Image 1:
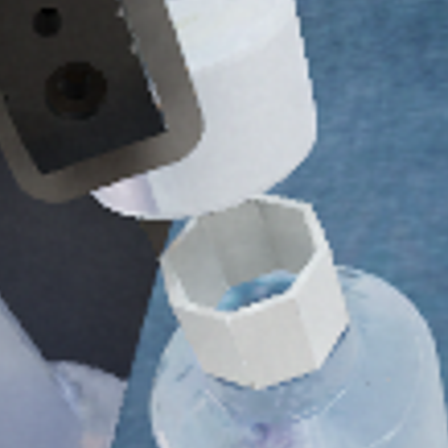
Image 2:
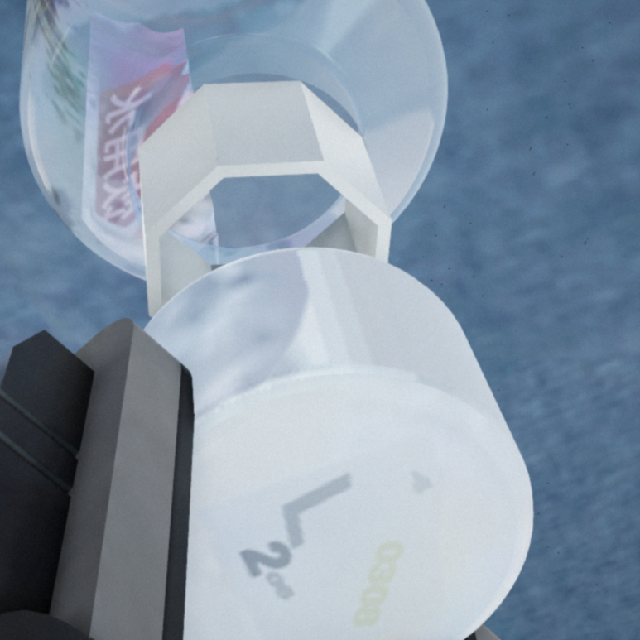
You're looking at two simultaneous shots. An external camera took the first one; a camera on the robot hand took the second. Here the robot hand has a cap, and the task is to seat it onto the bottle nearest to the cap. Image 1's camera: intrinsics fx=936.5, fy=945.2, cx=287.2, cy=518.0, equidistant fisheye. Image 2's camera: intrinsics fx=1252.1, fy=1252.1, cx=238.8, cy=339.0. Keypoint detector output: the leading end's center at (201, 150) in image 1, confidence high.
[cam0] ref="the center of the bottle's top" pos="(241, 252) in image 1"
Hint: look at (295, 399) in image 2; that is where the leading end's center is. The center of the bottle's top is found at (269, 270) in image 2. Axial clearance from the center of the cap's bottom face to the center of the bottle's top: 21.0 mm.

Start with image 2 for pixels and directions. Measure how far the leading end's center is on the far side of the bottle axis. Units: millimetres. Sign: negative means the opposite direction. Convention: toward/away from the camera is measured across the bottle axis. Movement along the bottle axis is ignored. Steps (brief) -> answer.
Image 2: leading end at (295, 399), bottle at (269, 270)
Image 1: leading end at (201, 150), bottle at (241, 252)
Let g be the gap along the axis, d the offset away from image 2's camera, and s the offset to the right in image 2
s ≈ 0.1 mm
In image 2 it looks 12.1 mm out along the axis: 0.59 g + 0.81 d = 12.1
In image 1 it looks 15.6 mm out along the axis: 0.74 g - 0.54 d - 0.41 s = 15.6
Solving: g = 20.9 mm, d = -0.3 mm
Answer: -0.3
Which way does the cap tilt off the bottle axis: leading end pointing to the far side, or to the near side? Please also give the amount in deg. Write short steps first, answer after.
Leading end at (295, 399)
20 mm back along its center line: (328, 542)
If it were straight, that would be at (326, 563)
The difference has a component of 19.2 px to the near side
At about 8.38 px/mm, that's 19.2 / 8.38 = 2.3 mm
Its back end leans asin(2.3 / 20) = 7° that way, so its leading end points to the far side
Answer: 7° to the far side
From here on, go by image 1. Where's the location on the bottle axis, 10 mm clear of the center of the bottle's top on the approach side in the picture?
(223, 207)
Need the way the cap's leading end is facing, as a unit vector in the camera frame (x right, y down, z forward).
[0.18, 0.56, 0.81]
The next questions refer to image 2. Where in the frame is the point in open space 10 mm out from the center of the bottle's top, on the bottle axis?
(280, 328)
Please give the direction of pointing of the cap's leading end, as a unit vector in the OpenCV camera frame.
[-0.09, -0.52, 0.85]
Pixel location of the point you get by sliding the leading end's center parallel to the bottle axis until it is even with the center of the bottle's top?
(270, 268)
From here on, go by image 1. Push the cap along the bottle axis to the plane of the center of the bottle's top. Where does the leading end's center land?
(242, 251)
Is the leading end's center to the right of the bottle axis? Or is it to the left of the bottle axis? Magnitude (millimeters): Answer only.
0.2 mm right
